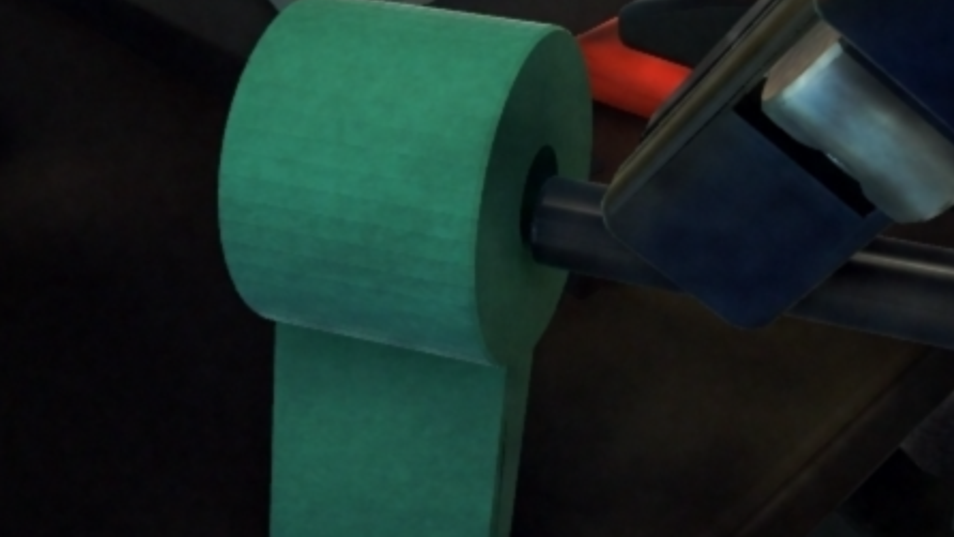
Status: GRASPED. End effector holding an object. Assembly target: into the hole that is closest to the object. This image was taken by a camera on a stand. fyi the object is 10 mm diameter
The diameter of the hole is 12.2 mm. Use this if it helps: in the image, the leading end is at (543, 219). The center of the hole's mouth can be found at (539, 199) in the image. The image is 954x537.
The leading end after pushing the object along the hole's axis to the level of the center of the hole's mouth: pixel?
(532, 217)

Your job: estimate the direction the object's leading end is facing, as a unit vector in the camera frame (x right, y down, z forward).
[-0.95, -0.19, 0.23]

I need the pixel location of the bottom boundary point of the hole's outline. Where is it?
(529, 253)

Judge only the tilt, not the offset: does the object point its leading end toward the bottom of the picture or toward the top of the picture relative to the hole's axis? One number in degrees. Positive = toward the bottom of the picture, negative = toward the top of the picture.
-1

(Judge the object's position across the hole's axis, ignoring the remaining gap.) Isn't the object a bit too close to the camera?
Yes

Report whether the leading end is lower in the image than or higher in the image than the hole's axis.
lower

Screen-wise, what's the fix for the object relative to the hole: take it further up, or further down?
Take it further up on the screen.

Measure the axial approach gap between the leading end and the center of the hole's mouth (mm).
1.3
